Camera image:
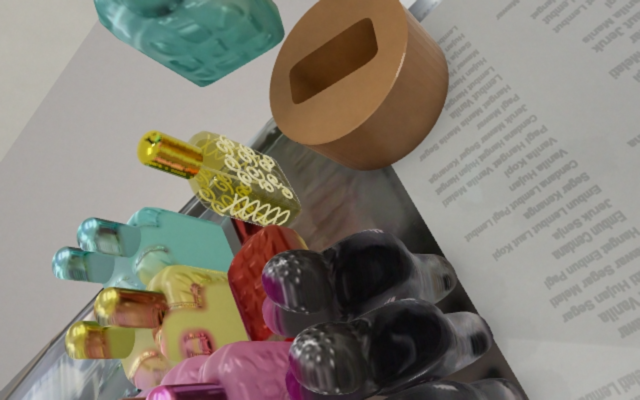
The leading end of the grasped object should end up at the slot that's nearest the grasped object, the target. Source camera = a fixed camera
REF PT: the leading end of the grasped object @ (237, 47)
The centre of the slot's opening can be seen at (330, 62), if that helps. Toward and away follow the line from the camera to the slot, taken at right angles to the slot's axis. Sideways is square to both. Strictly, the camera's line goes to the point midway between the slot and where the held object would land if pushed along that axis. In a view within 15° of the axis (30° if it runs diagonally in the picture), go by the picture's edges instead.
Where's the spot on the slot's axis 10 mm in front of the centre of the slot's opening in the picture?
(319, 54)

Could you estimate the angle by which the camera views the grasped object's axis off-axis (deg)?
45.9

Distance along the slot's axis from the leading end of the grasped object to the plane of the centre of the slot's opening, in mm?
43.9 mm

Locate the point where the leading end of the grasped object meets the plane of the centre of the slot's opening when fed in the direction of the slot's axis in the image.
(290, 81)

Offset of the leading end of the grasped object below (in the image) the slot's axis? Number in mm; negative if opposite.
22.6

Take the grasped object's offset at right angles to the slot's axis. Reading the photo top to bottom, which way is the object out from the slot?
Toward the bottom

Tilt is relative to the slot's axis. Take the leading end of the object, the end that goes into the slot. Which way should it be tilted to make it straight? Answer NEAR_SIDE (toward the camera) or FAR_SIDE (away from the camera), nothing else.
NEAR_SIDE

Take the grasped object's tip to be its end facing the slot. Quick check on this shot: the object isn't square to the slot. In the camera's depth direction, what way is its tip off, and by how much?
Away from the camera, 12.8°

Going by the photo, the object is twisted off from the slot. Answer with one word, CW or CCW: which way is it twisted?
CCW

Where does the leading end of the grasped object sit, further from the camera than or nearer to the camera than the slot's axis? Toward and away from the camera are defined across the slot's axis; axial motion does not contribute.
Further

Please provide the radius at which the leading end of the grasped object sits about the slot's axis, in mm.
30.9
